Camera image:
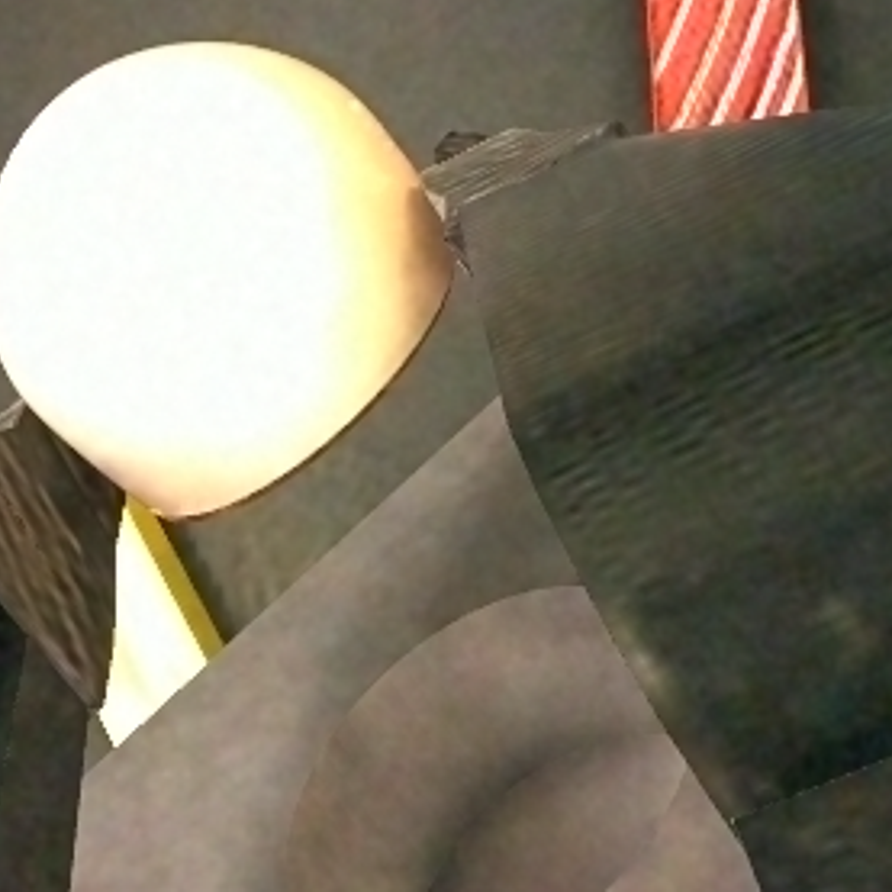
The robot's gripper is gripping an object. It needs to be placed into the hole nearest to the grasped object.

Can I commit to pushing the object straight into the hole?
Not yet. Tilt the object's rear end 8° right and 4° to the far side, pivoting on its leading end. Move the object 6.7 mm left and 6.4 mm to the near side. Then guide it straight in.
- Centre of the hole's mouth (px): (480, 756)
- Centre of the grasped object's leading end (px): (300, 361)
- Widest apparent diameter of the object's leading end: 416 px
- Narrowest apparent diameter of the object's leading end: 155 px
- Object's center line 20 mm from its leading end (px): (153, 200)
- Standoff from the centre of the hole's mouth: 36.5 mm
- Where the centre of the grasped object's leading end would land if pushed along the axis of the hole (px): (513, 674)
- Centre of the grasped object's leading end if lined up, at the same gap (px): (250, 425)
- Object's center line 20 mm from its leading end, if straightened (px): (176, 178)
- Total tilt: 9°
